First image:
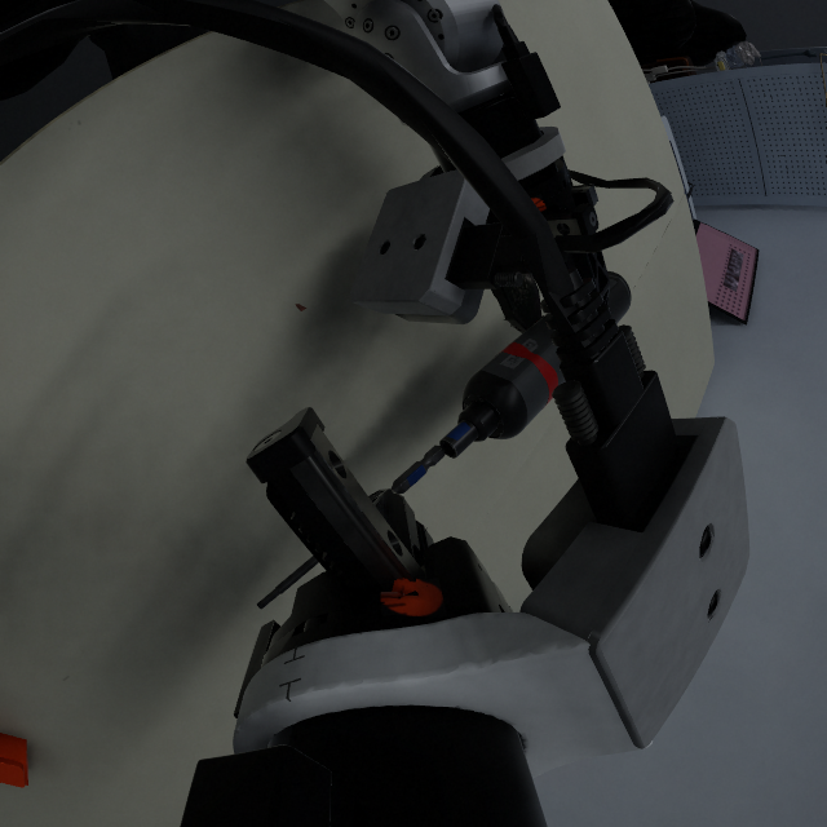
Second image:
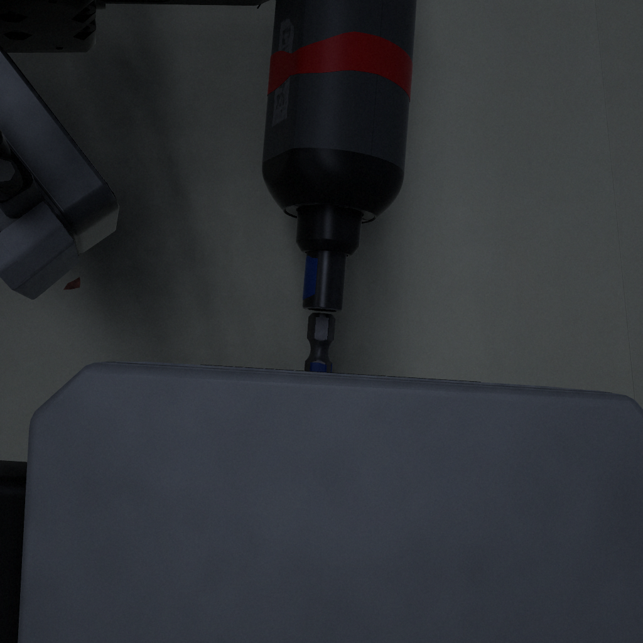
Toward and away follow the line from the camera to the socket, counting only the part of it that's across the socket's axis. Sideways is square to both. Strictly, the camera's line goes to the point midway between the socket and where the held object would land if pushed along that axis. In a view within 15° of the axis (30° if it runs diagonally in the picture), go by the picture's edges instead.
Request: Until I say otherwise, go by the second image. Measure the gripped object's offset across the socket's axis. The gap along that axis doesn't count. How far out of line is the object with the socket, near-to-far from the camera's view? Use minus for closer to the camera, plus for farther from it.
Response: +4.9 mm
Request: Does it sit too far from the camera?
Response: Yes.
